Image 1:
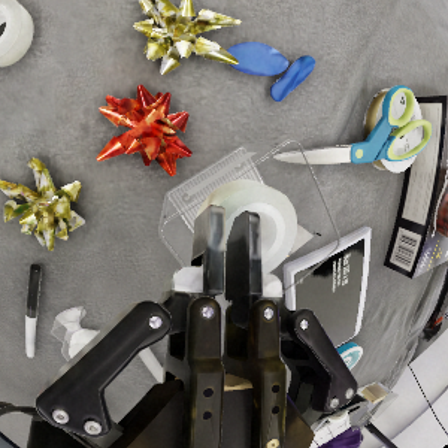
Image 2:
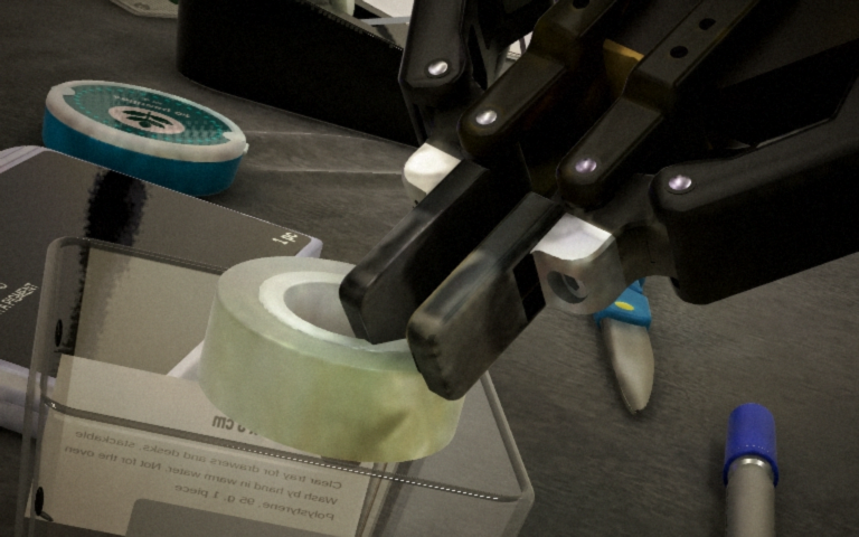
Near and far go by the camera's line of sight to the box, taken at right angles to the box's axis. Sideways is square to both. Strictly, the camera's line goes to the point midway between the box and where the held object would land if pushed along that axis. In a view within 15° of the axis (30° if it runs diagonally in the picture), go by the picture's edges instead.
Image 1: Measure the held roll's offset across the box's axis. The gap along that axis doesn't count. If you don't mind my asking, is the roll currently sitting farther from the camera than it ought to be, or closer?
closer

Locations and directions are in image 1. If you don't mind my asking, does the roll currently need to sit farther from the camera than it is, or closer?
farther

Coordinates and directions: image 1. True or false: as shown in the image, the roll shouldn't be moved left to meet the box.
True

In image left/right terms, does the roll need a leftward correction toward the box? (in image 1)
No

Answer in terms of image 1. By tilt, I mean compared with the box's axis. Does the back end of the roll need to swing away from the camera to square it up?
Yes

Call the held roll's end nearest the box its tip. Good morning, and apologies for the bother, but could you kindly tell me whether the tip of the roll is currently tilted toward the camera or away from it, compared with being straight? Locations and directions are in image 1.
Away

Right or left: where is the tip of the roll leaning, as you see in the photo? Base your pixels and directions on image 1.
left

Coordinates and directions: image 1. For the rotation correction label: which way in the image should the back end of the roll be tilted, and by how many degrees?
Left, 2°

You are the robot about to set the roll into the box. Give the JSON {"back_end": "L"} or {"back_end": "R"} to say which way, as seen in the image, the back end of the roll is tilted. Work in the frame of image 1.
{"back_end": "R"}
